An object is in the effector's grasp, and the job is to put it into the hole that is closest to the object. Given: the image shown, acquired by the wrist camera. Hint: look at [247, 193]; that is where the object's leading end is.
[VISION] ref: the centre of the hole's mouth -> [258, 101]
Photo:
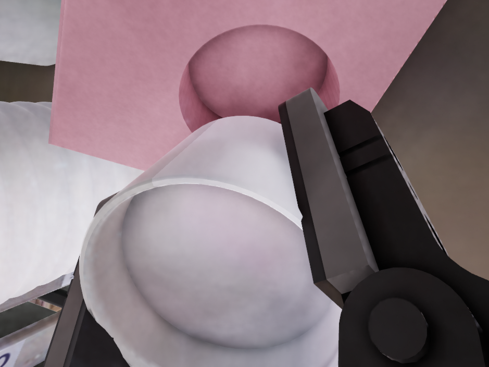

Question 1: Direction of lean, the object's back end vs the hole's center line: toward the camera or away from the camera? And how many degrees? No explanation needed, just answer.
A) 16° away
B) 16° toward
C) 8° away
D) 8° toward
B
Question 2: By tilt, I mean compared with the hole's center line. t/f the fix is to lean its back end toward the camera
false
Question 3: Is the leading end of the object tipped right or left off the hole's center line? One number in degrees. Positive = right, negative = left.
10
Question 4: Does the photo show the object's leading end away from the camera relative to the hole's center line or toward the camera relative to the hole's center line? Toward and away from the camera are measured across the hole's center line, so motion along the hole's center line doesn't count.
Away
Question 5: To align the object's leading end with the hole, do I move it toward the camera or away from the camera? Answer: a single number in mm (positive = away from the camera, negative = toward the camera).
-6
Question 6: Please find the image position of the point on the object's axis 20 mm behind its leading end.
[229, 245]
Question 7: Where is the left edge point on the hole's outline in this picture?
[178, 102]
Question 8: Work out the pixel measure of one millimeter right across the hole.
3.4
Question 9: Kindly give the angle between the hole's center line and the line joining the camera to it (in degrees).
32
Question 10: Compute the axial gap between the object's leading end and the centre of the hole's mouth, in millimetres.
31
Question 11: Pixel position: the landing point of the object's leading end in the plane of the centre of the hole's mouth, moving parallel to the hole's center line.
[248, 119]
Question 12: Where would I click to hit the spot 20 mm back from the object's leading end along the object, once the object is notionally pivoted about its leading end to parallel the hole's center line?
[247, 267]
